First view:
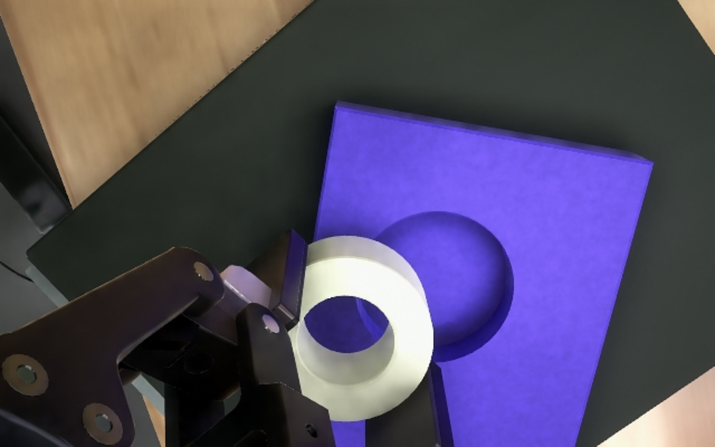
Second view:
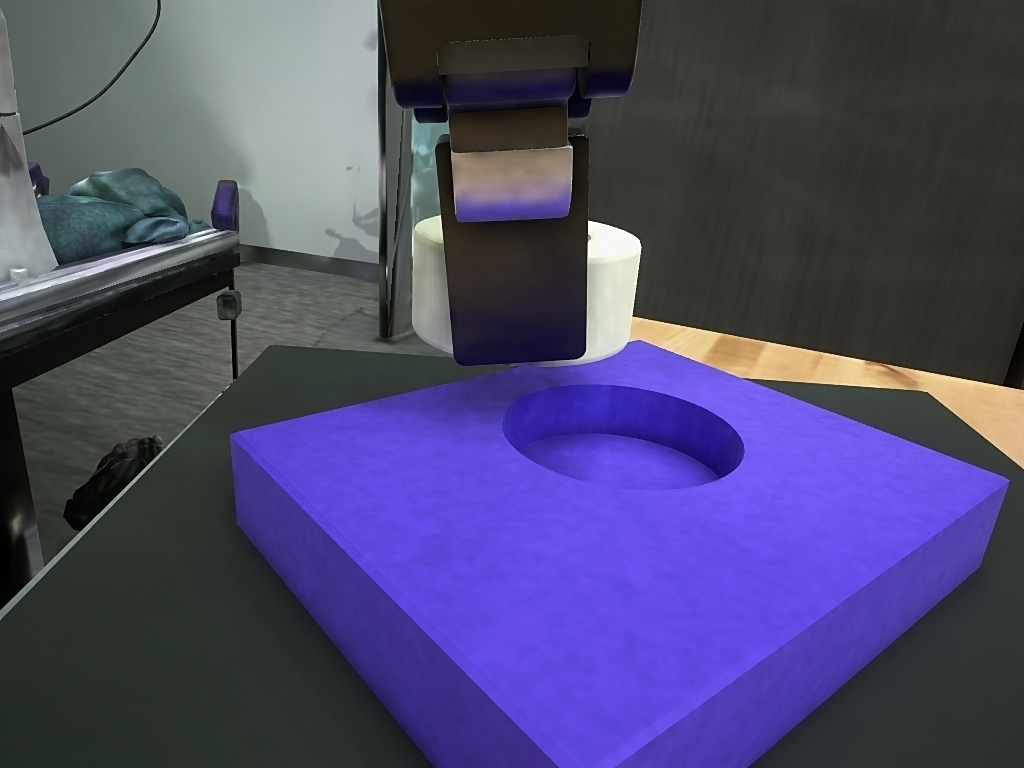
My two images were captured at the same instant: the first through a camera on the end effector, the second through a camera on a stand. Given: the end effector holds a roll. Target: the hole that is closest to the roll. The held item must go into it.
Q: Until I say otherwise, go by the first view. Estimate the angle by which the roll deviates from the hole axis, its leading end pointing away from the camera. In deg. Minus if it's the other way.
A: 0

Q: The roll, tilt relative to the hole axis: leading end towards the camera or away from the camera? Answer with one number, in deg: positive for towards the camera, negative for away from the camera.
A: 0

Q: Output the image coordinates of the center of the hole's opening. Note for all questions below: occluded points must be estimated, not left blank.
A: [434, 288]

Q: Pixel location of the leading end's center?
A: [346, 312]

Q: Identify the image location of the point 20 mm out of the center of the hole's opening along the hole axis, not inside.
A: [441, 314]

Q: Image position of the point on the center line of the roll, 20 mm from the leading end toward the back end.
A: [345, 342]

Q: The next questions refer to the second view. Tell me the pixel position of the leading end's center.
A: [520, 329]

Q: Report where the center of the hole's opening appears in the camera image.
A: [621, 429]

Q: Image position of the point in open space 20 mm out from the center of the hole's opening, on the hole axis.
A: [634, 330]

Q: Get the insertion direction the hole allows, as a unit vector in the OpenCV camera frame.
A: [-0.06, 0.93, 0.37]

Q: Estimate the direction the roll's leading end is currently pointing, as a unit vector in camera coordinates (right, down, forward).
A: [-0.07, 0.92, 0.38]

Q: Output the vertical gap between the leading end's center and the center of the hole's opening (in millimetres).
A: 14.0 mm

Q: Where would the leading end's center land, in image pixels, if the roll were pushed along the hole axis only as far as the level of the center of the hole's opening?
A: [516, 393]

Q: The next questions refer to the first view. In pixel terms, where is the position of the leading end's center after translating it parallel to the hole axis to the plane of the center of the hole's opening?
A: [348, 294]
